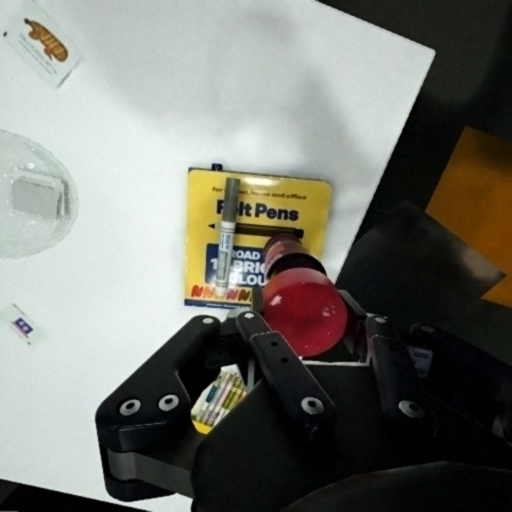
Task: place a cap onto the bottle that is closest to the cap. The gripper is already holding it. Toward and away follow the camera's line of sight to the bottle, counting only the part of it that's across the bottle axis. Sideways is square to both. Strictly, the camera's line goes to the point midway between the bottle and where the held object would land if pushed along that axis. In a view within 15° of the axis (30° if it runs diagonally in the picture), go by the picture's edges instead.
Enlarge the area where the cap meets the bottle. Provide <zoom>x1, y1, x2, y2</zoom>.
<zoom>220, 230, 350, 360</zoom>
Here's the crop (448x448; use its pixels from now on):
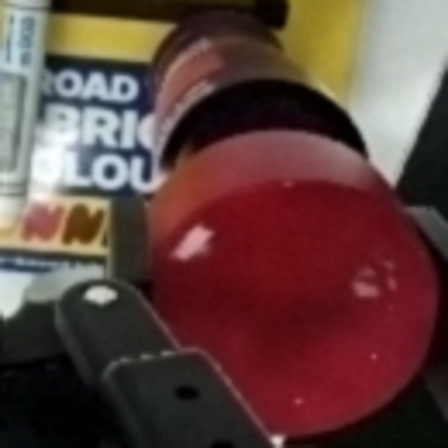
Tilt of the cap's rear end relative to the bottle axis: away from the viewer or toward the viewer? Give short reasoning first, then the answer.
If it were straight, the cap would be seen about 27° from end-on
It's seen about 32° from end-on
Its rear end leans 32 - 27 = 5° away from the viewer, so its leading end points toward the viewer
Final answer: Away
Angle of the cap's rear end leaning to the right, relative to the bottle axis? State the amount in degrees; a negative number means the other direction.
-3
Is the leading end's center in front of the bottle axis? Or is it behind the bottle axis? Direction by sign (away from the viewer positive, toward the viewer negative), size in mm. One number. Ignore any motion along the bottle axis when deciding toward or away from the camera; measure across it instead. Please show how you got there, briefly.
Leading end at (270, 254), bottle at (272, 201)
Gap along the axis ≈ 32.8 mm
Pushed straight on, it lands at (245, 187)
Its miss has a component of 21.9 px toward the viewer
Scale that way ≈ 4.23 px/mm
Offset = 21.9 / 4.23 = 5.2 mm
Final answer: -5.2
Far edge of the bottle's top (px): (304, 281)
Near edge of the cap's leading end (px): (222, 139)
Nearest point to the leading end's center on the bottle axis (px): (302, 269)
